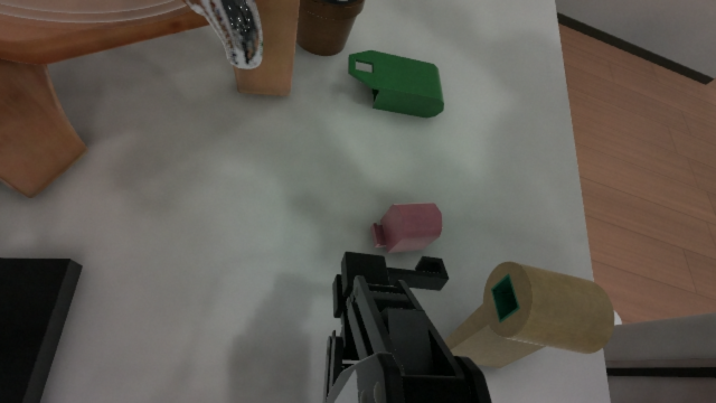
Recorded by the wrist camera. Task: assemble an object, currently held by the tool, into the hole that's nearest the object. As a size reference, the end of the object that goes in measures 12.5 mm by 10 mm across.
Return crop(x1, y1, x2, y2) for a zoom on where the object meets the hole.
crop(360, 140, 590, 370)
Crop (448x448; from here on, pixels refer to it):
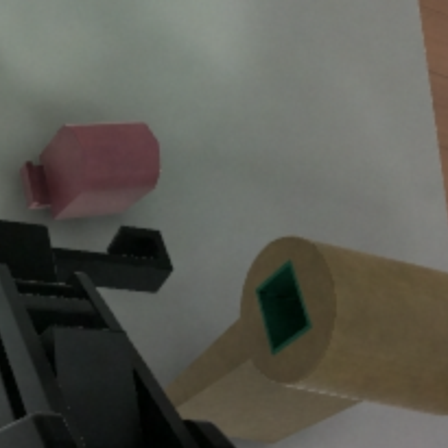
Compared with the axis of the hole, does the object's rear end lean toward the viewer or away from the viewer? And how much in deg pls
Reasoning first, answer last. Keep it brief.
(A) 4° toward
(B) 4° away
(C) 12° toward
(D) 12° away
Leading end at [158, 261]
20 mm back along its center line: [85, 252]
If it were straight, that would be at [84, 244]
The difference has a component of 1.9 px toward the viewer
At about 1.35 px/mm, that's 1.9 / 1.35 = 1.4 mm
Its rear end leans asin(1.4 / 20) = 4° that way, so its leading end points away from the viewer
Answer: A
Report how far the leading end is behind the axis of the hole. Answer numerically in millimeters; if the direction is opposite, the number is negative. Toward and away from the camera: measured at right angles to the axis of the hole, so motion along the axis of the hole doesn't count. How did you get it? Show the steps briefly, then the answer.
Leading end at [158, 261], hole at [281, 307]
Gap along the axis ≈ 33.8 mm
Pushed straight in, it lands at [278, 288]
Its miss has a component of 5.8 px away from the viewer
Scale that way ≈ 2.48 px/mm
Offset = 5.8 / 2.48 = 2.3 mm
Answer: 2.3
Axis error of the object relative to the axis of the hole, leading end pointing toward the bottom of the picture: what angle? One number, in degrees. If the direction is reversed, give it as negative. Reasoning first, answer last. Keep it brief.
Leading end at [158, 261]
20 mm back along its center line: [85, 252]
If it were straight, that would be at [84, 244]
The difference has a component of 7.9 px toward the bottom of the picture
At about 4.11 px/mm, that's 7.9 / 4.11 = 1.9 mm
Its rear end leans asin(1.9 / 20) = 5° that way, so its leading end points toward the top of the picture
Answer: -5
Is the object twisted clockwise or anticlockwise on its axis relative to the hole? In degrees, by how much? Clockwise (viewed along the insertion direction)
anticlockwise, 6°
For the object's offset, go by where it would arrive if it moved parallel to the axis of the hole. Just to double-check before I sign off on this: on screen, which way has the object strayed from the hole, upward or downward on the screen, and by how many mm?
Upward, 4.5 mm
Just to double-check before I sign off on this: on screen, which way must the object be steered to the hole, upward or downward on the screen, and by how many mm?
Downward, 4.5 mm
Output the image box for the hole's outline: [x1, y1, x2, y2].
[258, 264, 308, 350]
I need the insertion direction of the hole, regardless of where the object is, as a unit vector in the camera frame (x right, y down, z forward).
[0.96, 0.24, 0.15]
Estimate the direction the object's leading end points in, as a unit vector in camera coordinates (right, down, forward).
[0.96, 0.16, 0.24]
